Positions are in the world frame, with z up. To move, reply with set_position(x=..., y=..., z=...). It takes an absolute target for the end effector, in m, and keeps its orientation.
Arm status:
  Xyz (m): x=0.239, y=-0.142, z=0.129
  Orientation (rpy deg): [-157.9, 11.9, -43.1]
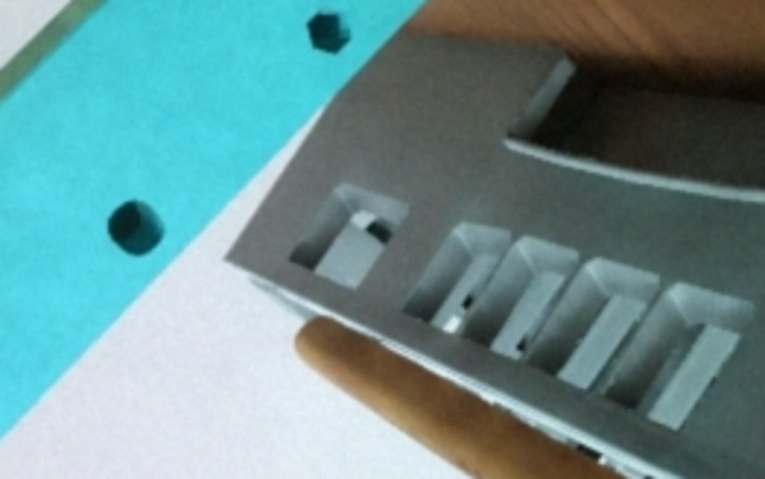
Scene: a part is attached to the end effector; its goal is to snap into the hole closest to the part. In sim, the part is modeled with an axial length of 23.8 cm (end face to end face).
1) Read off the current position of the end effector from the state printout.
x=0.239, y=-0.142, z=0.129
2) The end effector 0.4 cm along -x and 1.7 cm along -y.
set_position(x=0.235, y=-0.159, z=0.129)
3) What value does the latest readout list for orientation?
[-157.9, 11.9, -43.1]
